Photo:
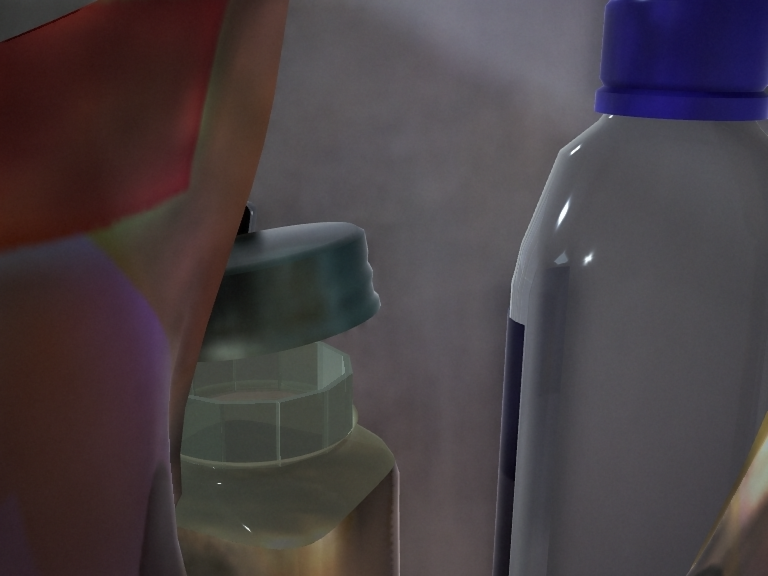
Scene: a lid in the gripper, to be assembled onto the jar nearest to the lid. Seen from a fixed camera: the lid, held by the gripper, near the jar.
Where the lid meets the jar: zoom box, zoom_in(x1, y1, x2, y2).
zoom_in(60, 80, 480, 500)
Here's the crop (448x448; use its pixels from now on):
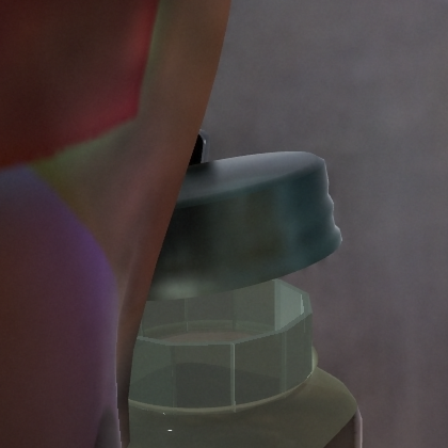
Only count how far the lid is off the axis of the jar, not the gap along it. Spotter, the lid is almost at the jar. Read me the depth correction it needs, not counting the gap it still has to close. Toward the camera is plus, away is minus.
+5.8 mm
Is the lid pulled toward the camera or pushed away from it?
pushed
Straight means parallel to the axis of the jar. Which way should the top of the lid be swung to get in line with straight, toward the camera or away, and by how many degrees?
Toward the camera, 3.7°
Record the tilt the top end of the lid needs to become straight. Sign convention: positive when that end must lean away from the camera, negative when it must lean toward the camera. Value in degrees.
-3.7°
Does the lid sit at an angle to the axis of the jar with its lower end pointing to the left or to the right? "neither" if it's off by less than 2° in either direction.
right
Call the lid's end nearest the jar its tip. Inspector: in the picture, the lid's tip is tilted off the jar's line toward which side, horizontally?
Right
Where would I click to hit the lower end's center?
[224, 261]
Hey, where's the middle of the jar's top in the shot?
[206, 304]
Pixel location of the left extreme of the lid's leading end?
[103, 286]
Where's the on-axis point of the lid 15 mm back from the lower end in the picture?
[207, 183]
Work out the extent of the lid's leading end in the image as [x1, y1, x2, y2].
[104, 227, 341, 302]
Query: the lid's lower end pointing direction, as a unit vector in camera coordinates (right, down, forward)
[0.17, 0.96, 0.22]
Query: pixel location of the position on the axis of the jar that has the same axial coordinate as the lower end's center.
[205, 271]
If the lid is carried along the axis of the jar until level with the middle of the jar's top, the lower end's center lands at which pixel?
[224, 293]
